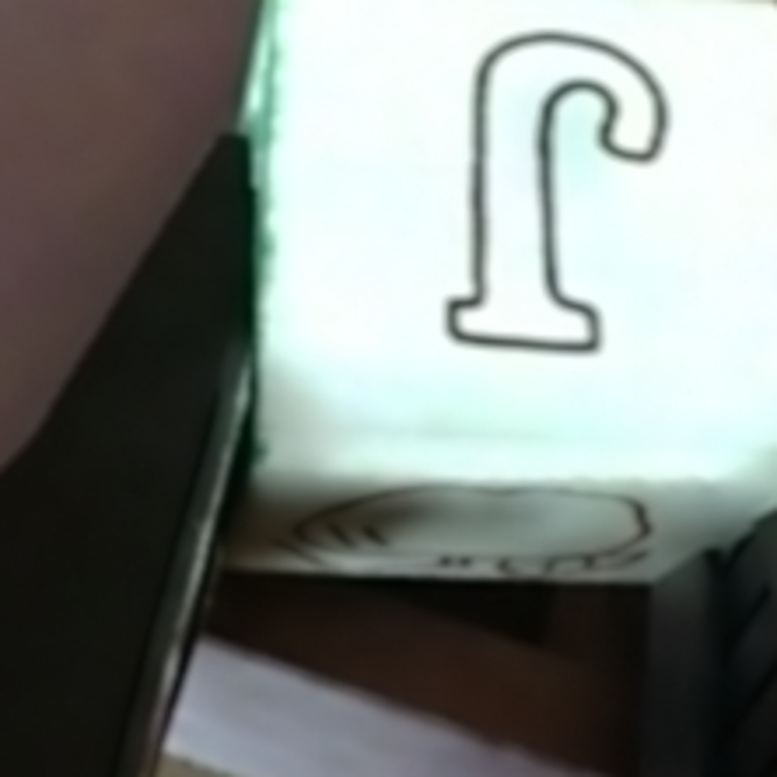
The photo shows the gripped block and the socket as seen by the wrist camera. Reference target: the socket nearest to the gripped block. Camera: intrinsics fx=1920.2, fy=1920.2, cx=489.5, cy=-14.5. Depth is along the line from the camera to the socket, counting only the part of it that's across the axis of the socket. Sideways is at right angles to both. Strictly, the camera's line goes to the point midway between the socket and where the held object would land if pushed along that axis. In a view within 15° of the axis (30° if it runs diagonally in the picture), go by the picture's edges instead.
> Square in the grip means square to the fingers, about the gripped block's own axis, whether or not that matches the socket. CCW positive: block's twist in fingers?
+7°
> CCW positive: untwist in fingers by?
-7°
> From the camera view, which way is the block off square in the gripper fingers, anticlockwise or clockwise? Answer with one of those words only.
anticlockwise
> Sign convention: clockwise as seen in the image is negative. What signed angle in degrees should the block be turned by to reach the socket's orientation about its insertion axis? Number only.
-17
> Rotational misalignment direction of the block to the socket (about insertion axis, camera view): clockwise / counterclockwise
counterclockwise
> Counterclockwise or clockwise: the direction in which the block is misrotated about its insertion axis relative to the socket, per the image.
counterclockwise
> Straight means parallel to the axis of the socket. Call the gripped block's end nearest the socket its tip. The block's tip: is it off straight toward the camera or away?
Away, by 4°.
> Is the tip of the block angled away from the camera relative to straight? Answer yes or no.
yes
